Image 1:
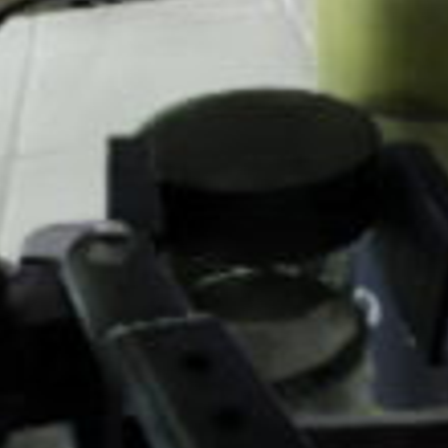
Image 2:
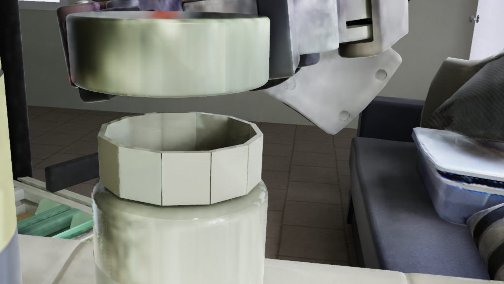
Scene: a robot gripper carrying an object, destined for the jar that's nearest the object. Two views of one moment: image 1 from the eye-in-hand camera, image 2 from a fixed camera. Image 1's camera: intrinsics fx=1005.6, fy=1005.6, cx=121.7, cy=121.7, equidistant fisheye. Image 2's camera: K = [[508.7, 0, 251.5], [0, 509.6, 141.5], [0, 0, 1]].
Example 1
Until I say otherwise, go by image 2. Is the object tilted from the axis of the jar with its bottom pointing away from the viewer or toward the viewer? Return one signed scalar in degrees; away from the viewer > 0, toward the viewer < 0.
0
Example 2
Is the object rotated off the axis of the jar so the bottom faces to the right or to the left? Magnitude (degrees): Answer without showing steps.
Right, 1°
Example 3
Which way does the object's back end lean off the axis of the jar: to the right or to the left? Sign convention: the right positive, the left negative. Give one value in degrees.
-1
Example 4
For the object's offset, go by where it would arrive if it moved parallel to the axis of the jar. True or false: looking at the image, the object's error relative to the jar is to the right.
False
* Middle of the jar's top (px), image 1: (254, 268)
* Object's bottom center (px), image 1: (257, 206)
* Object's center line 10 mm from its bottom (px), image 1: (255, 156)
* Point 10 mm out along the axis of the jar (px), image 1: (250, 221)
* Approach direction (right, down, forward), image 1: [0.13, 0.91, 0.40]
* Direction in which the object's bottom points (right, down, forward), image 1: [0.11, 0.91, 0.40]
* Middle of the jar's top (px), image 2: (181, 129)
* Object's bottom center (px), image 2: (172, 79)
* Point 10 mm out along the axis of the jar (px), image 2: (181, 87)
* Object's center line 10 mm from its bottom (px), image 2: (171, 34)
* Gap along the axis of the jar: 12.0 mm
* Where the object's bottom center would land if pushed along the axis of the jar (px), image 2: (172, 130)
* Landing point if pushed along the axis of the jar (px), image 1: (262, 262)
